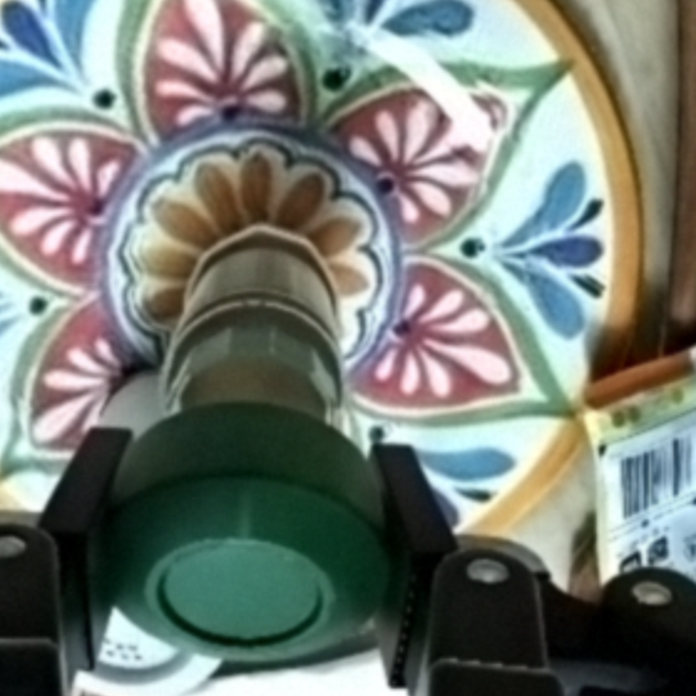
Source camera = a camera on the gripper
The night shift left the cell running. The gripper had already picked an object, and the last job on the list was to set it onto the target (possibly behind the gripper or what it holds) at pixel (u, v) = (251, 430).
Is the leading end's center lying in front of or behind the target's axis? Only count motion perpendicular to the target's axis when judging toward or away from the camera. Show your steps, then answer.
Leading end at (247, 504), target at (251, 430)
Gap along the axis ≈ 35.5 mm
Pushed straight on, it lands at (254, 406)
Its miss has a component of 24.7 px toward the viewer
Scale that way ≈ 4.64 px/mm
Offset = 24.7 / 4.64 = 5.3 mm
=> In front
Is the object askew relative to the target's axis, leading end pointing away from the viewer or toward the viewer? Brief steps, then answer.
If it were straight, the object would be seen about 32° from end-on
It's seen about 45° from end-on
Its back end leans 45 - 32 = 13° away from the viewer, so its leading end points toward the viewer
=> Toward
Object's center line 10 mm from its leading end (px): (243, 554)
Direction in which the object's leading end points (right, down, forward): [0.02, -0.53, 0.85]
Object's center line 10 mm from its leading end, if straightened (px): (244, 542)
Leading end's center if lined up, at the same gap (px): (244, 533)
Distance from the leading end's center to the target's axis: 5.3 mm
